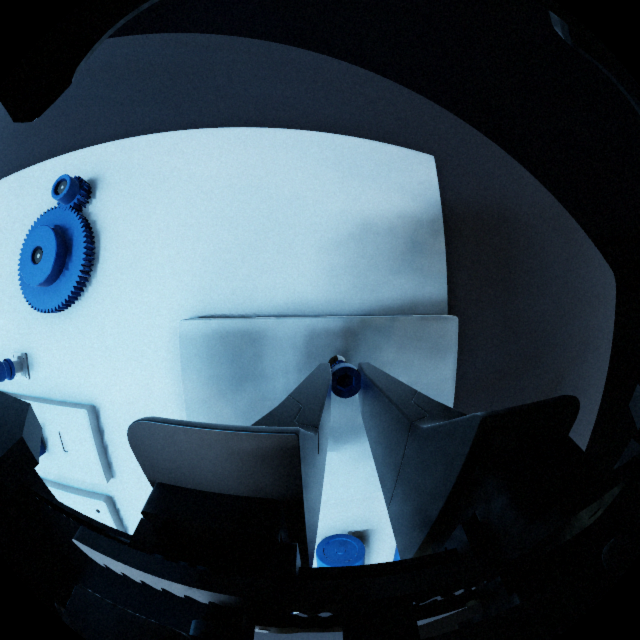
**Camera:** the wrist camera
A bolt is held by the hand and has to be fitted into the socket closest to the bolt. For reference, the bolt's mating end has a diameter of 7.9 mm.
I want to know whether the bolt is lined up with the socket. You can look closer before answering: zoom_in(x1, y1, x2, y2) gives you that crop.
zoom_in(290, 310, 390, 410)
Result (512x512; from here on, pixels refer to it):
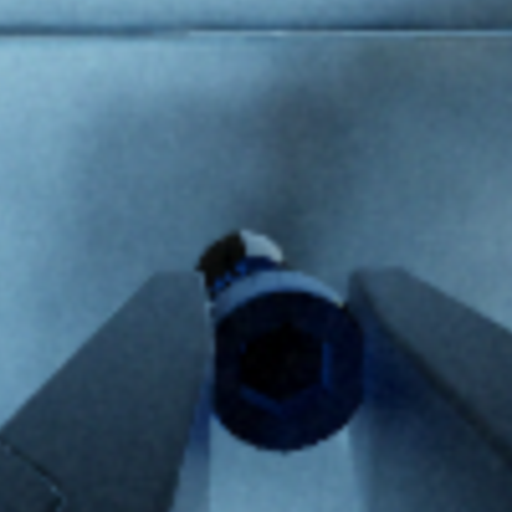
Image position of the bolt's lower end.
(255, 297)
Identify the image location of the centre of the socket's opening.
(241, 280)
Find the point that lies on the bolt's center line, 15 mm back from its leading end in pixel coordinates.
(270, 333)
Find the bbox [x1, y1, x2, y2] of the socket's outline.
[195, 233, 286, 326]
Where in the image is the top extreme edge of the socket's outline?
(242, 232)
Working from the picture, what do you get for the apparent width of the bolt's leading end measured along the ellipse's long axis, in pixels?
87 px
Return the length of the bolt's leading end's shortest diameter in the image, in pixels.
83 px
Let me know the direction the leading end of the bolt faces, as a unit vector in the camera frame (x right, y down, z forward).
[-0.01, -0.02, 1.00]
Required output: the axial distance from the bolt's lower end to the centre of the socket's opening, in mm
4.1 mm
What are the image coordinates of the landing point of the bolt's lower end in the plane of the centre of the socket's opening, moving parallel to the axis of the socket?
(243, 288)
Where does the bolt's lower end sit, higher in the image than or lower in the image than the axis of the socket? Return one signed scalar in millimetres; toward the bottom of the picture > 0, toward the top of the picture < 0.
0.8
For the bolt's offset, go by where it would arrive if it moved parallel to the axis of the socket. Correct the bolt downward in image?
No
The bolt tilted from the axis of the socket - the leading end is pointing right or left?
right
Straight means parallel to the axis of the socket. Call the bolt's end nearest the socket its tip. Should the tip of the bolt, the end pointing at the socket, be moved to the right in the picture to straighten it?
No
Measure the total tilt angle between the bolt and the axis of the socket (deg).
12.3°
